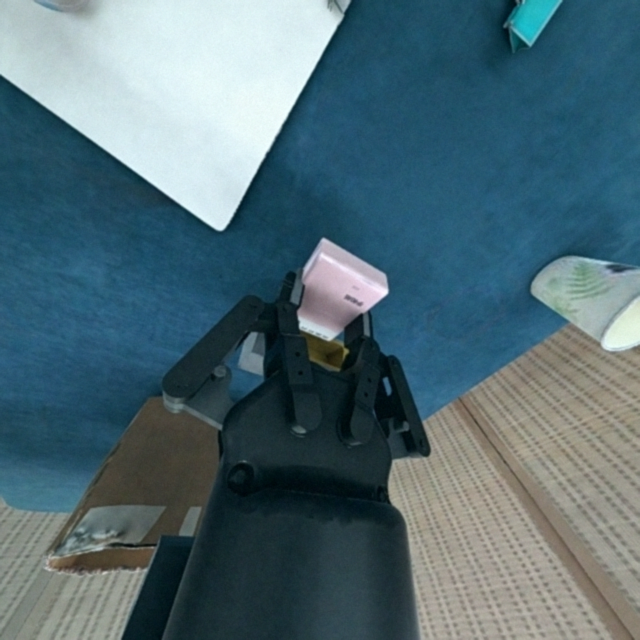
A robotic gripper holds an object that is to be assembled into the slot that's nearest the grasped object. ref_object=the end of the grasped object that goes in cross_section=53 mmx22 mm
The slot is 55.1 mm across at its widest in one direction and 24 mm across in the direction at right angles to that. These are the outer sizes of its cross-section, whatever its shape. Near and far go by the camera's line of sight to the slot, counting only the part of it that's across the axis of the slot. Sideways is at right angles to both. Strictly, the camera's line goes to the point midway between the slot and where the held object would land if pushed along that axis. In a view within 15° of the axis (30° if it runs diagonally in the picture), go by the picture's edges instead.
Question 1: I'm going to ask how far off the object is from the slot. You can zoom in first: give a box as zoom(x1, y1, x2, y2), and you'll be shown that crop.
zoom(210, 250, 410, 450)
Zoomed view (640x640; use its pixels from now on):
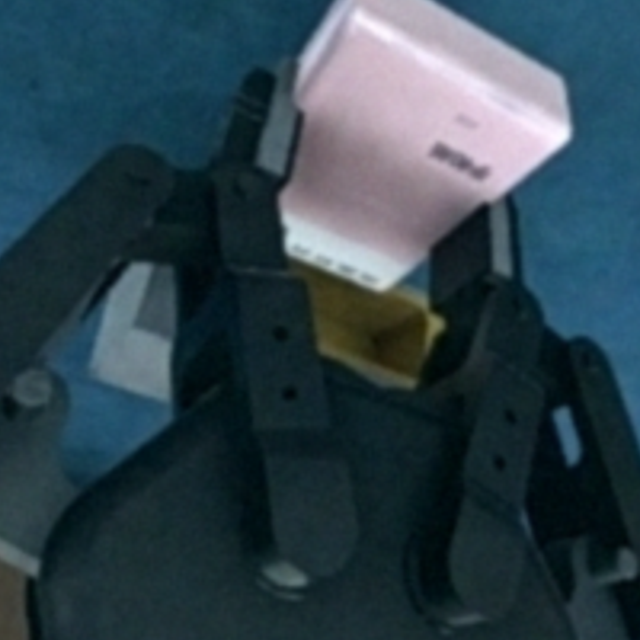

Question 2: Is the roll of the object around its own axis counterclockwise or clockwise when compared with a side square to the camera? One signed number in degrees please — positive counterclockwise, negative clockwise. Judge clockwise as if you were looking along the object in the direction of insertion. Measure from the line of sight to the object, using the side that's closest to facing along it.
23.3

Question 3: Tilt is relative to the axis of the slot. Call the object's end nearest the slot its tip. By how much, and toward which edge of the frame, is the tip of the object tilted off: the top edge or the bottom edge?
5.9° toward the bottom edge

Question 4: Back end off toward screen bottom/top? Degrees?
Toward screen top, 5.9°

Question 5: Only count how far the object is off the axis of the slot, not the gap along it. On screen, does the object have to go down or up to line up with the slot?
Down

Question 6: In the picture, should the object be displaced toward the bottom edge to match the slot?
Yes
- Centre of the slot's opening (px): (349, 312)
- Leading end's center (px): (307, 234)
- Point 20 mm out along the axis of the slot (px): (392, 285)
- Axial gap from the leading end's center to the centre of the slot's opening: 0.35 cm
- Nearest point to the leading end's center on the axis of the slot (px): (356, 308)
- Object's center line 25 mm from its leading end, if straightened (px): (357, 191)
